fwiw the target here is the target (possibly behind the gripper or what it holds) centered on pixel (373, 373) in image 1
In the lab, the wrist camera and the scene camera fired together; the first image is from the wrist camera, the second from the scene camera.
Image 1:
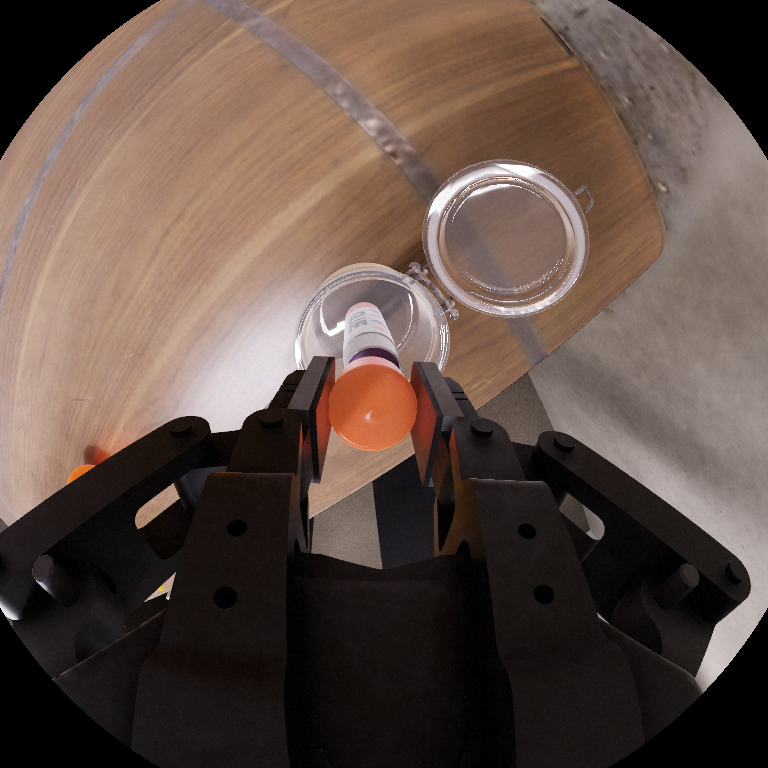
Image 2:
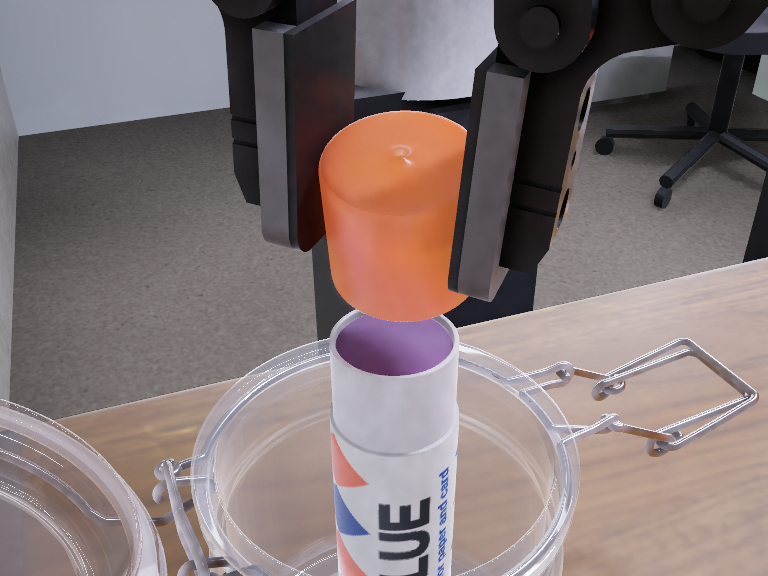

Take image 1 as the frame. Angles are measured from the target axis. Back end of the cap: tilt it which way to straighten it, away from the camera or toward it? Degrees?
Away from the camera, 16°

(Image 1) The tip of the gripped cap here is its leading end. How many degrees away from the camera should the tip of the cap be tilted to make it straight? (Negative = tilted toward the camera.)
-16°

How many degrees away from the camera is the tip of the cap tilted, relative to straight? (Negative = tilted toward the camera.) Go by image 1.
16°

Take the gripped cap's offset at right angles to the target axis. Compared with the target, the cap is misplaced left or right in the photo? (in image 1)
Left

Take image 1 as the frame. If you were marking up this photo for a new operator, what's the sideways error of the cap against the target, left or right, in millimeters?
Left, 2 mm

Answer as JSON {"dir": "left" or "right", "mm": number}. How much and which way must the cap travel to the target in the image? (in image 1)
{"dir": "right", "mm": 2}
